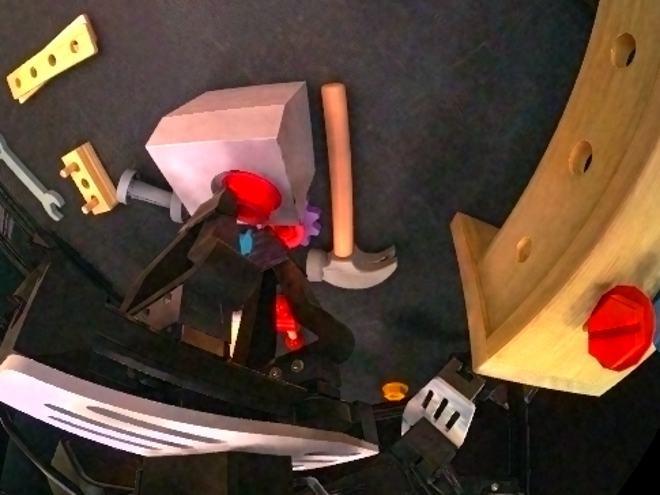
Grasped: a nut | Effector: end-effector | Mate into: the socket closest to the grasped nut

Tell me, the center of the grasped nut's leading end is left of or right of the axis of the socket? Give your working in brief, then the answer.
Leading end at (251, 192), socket at (244, 194)
Gap along the axis ≈ 1.7 mm
Pushed straight in, it lands at (252, 189)
Its miss has a component of 6.6 px right
Scale that way ≈ 1.81 px/mm
Offset = 6.6 / 1.81 = 3.6 mm
Answer: right
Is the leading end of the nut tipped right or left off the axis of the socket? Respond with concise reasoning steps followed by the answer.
Leading end at (251, 192)
10 mm back along its center line: (246, 207)
If it were straight, that would be at (247, 206)
The difference has a component of 1.3 px left
At about 1.9 px/mm, that's 1.3 / 1.9 = 0.7 mm
Its tail end leans asin(0.7 / 10) = 4° that way, so its leading end points right
Answer: right
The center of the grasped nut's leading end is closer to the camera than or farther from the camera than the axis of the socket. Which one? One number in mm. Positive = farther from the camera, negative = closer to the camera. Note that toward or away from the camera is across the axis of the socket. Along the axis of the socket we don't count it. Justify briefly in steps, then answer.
Leading end at (251, 192), socket at (244, 194)
Gap along the axis ≈ 1.7 mm
Pushed straight in, it lands at (252, 189)
Its miss has a component of 6.6 px closer to the camera
Scale that way ≈ 1.07 px/mm
Offset = 6.6 / 1.07 = 6.2 mm
Answer: -6.2
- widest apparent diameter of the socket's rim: 70 px
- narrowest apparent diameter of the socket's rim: 41 px
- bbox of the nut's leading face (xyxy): [221, 171, 282, 209]
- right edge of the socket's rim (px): (277, 203)
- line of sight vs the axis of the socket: 54°
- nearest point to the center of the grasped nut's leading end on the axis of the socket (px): (243, 196)
